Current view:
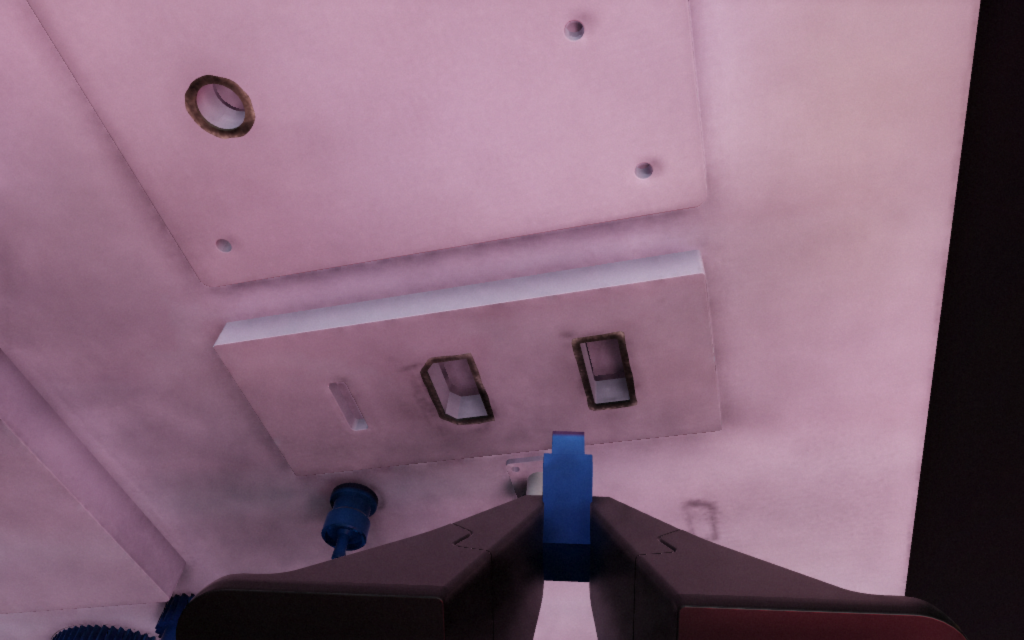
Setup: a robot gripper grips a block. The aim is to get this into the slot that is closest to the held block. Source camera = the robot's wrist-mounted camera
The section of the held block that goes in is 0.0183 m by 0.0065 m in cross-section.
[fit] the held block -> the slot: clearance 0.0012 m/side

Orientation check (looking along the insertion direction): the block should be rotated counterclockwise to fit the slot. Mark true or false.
True

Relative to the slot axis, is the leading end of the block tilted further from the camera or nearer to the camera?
Further

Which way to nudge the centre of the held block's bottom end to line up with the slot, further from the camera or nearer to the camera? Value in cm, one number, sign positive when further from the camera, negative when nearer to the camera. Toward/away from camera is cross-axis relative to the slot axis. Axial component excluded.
-0.1
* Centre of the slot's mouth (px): (605, 373)
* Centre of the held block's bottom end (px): (568, 466)
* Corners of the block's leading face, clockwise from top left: (552, 431), (584, 431), (582, 499), (552, 498)
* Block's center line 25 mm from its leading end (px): (566, 556)
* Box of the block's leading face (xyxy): [552, 431, 584, 499]
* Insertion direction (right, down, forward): [0.07, -0.64, 0.77]
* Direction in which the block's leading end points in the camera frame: [0.08, -0.50, 0.86]
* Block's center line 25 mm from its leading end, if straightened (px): (566, 571)
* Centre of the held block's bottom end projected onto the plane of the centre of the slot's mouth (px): (569, 376)
